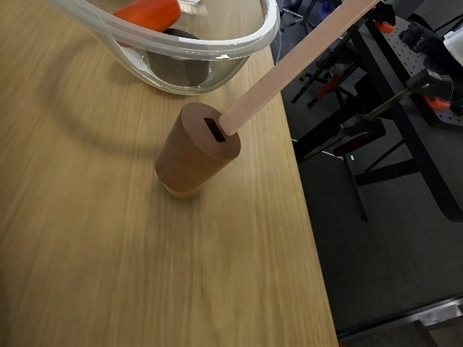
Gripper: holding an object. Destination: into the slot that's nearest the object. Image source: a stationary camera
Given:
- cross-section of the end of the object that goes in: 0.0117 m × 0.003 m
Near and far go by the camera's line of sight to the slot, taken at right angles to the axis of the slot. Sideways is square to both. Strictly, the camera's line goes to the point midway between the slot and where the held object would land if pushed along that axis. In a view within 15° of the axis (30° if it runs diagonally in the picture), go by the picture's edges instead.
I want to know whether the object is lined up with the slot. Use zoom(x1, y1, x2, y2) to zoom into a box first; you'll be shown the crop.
zoom(180, 50, 290, 160)
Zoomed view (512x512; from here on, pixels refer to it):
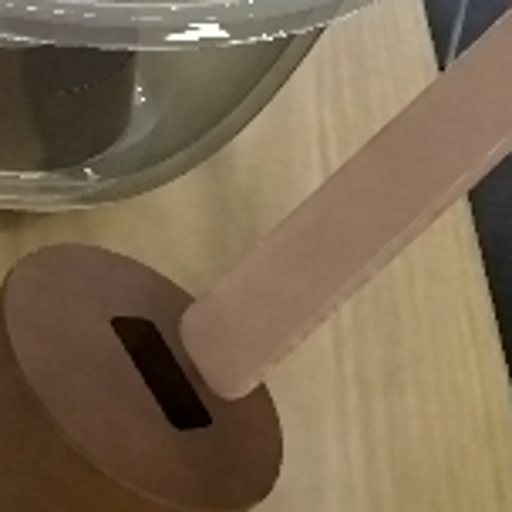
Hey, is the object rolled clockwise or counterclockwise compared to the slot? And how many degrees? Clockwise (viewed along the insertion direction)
Counterclockwise, 2°
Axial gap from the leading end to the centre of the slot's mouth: 3.8 mm
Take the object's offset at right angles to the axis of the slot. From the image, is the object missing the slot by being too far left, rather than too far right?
No
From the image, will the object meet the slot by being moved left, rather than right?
Yes
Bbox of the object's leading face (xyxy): [169, 328, 230, 406]
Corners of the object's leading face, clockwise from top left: (169, 328), (184, 330), (230, 406), (217, 406)
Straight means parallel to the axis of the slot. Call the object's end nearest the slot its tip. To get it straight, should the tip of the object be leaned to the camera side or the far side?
Lean it 8° to the far side.
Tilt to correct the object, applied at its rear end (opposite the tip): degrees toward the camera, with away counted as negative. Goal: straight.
8°
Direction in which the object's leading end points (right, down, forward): [-0.71, 0.47, 0.52]
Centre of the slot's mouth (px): (162, 372)
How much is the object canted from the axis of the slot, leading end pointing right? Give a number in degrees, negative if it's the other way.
-5
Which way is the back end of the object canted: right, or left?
It's canted right.
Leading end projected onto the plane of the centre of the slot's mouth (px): (182, 388)
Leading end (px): (200, 367)
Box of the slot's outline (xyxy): [105, 316, 216, 431]
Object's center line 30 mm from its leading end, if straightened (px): (397, 143)
